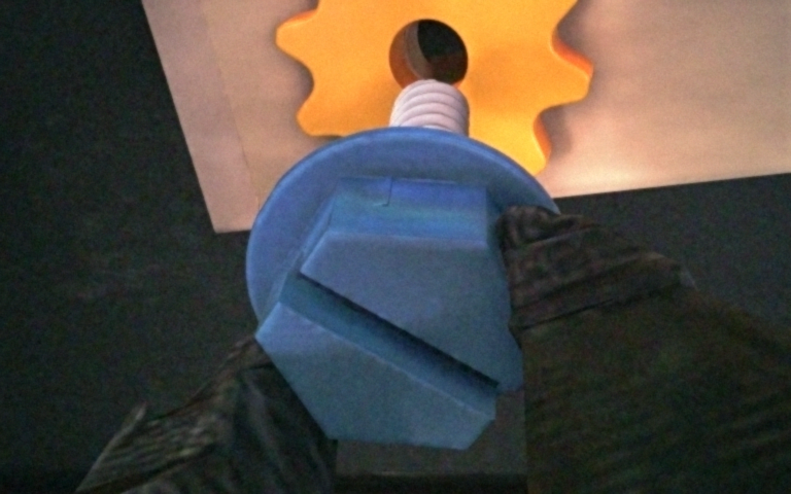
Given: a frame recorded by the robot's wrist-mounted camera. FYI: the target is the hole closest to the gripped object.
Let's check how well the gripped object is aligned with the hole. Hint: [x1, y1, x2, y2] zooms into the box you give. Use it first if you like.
[280, 0, 610, 330]
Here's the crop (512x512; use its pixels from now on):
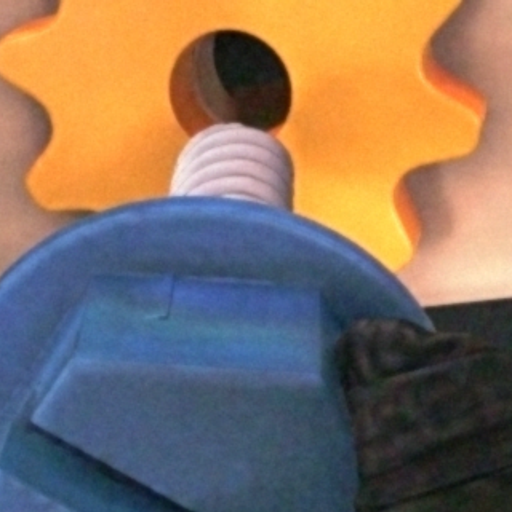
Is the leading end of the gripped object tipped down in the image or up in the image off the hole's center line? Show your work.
Leading end at (228, 177)
50 mm back along its center line: (191, 461)
If it were straight, that would be at (60, 400)
The difference has a component of 51.2 px down in the image
At about 13.52 px/mm, that's 51.2 / 13.52 = 3.8 mm
Its tail end leans asin(3.8 / 50) = 4° that way, so its leading end points up in the image
Final answer: Up
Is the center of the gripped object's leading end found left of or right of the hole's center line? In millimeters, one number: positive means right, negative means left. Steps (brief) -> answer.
Leading end at (228, 177), hole at (229, 93)
Gap along the axis ≈ 17.4 mm
Pushed straight in, it lands at (263, 130)
Its miss has a component of 35.0 px right
Scale that way ≈ 9.14 px/mm
Offset = 35.0 / 9.14 = 3.8 mm
Final answer: 3.8
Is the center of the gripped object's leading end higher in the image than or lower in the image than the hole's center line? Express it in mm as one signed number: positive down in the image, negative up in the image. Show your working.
Leading end at (228, 177), hole at (229, 93)
Gap along the axis ≈ 17.4 mm
Pushed straight in, it lands at (263, 130)
Its miss has a component of 35.1 px down in the image
Scale that way ≈ 9.15 px/mm
Offset = 35.1 / 9.15 = 3.8 mm
Final answer: 3.8
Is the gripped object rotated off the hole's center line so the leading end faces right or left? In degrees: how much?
Left, 10°
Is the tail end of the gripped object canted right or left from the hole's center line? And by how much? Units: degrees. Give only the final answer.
Right, 10°
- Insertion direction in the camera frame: [0.25, -0.42, 0.87]
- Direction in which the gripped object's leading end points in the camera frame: [0.08, -0.50, 0.86]
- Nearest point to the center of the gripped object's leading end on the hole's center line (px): (190, 136)
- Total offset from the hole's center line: 5.4 mm
